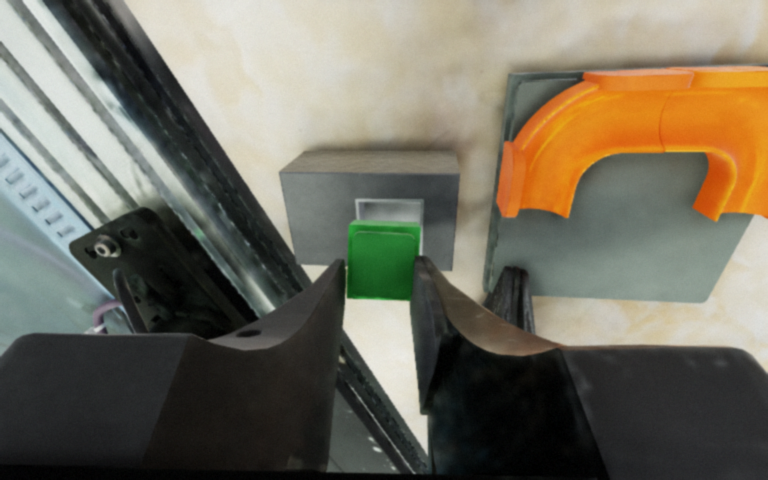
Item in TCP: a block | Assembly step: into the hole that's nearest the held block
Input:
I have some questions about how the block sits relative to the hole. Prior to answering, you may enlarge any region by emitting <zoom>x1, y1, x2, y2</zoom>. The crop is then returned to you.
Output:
<zoom>320, 190, 480, 350</zoom>
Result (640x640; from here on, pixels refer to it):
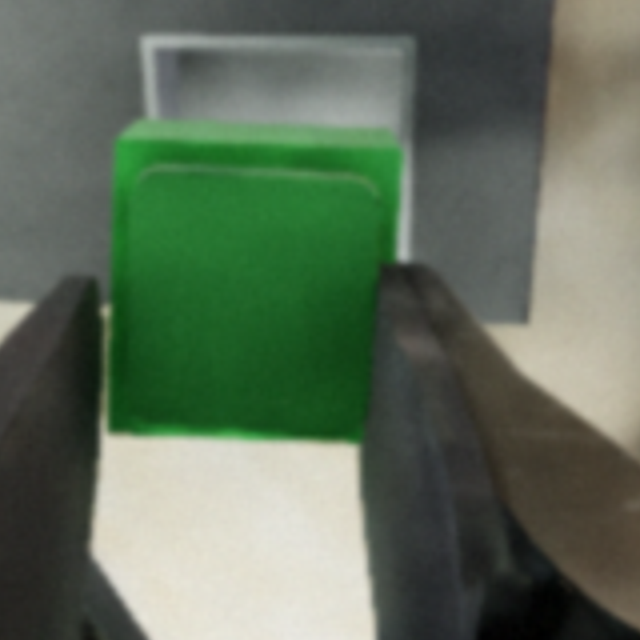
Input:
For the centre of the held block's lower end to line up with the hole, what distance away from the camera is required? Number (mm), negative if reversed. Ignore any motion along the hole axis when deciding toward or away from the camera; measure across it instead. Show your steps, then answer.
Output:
Leading end at (257, 255), hole at (279, 165)
Gap along the axis ≈ 17.3 mm
Pushed straight in, it lands at (274, 184)
Its miss has a component of 20.4 px farther from the camera
Scale that way ≈ 6.79 px/mm
Offset = 20.4 / 6.79 = 3.0 mm
So: -3.0
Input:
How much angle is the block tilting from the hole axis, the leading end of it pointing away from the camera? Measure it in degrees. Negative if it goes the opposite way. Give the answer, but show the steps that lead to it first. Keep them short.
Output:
Leading end at (257, 255)
20 mm back along its center line: (255, 295)
If it were straight, that would be at (233, 356)
The difference has a component of 56.5 px closer to the camera
At about 7.81 px/mm, that's 56.5 / 7.81 = 7.2 mm
Its back end leans asin(7.2 / 20) = 21° that way, so its leading end points farther from the camera
So: +21
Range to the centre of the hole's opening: 17.2 cm
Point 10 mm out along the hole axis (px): (270, 204)
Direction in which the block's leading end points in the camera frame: [0.01, -0.16, 0.99]
